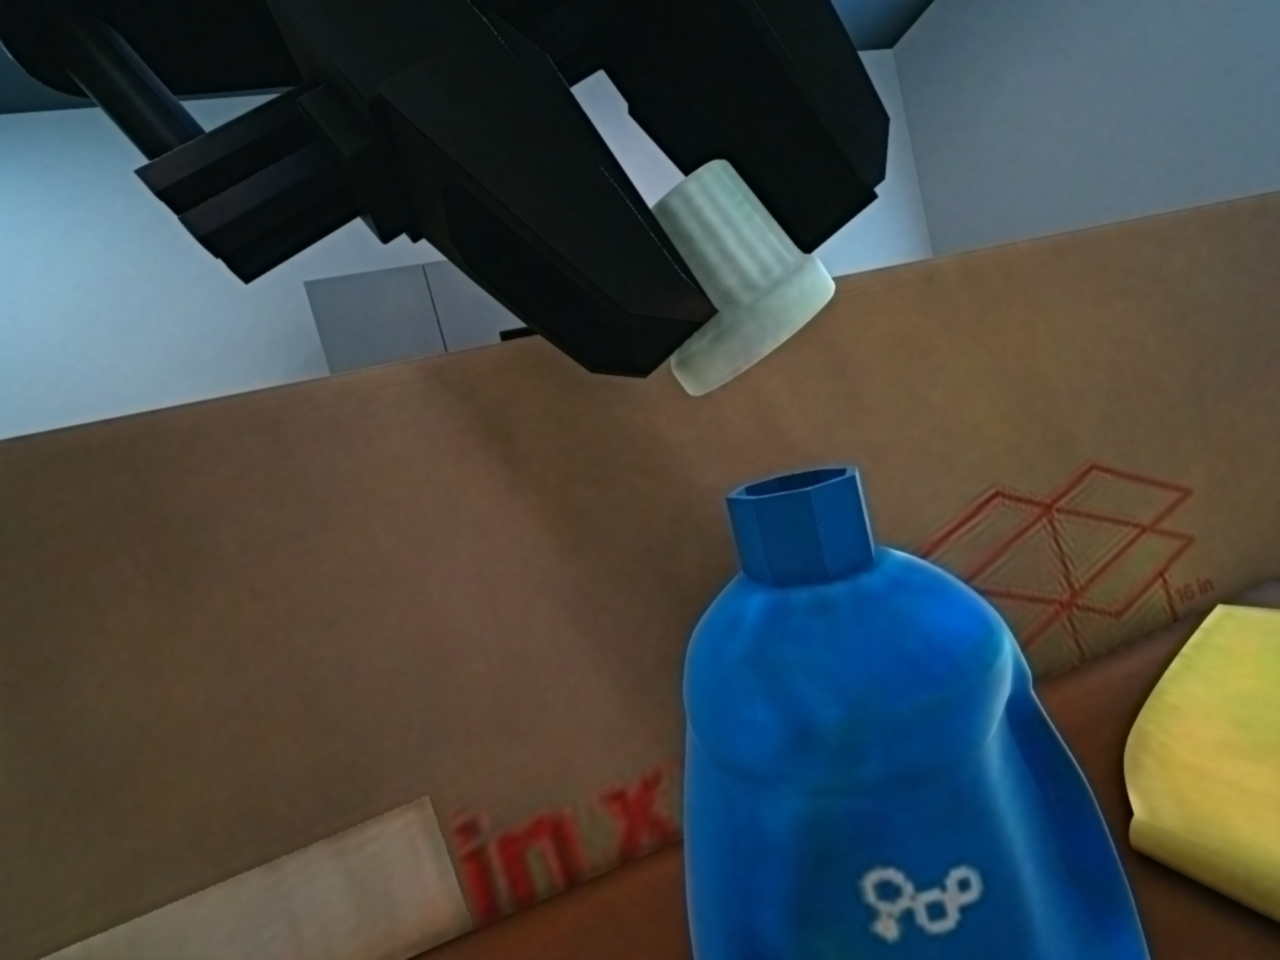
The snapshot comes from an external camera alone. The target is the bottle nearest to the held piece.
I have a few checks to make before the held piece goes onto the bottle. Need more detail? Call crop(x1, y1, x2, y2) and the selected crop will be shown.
crop(530, 150, 930, 550)
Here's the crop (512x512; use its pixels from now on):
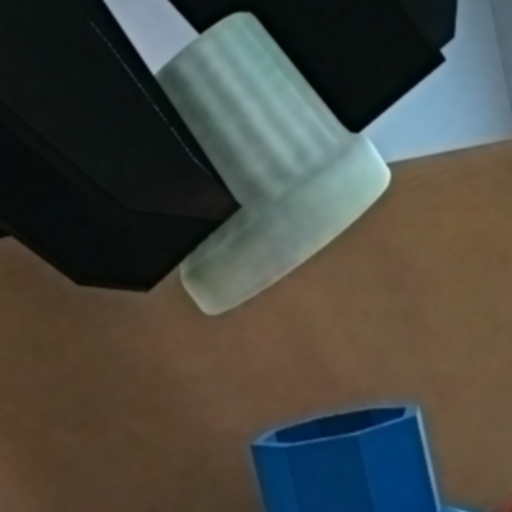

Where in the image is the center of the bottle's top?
(333, 424)

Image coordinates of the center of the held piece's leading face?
(294, 250)

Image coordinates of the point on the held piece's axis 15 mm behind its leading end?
(219, 145)

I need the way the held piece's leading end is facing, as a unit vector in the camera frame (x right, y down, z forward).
[0.62, 0.76, 0.19]

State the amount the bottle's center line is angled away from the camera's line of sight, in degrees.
81

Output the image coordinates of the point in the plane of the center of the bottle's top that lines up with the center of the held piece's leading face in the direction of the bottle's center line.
(334, 424)

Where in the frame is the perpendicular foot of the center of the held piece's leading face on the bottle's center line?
(293, 250)

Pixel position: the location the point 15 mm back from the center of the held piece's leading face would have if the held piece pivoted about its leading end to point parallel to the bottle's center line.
(266, 124)

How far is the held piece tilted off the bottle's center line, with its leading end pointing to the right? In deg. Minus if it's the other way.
22

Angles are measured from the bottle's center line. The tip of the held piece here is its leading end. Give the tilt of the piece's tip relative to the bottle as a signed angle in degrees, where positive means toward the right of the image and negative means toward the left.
+22°

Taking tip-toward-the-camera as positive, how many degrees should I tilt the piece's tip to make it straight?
15 degrees

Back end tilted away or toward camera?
toward

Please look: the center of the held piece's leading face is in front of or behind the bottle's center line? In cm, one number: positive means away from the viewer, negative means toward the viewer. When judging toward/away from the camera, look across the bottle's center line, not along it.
0.01
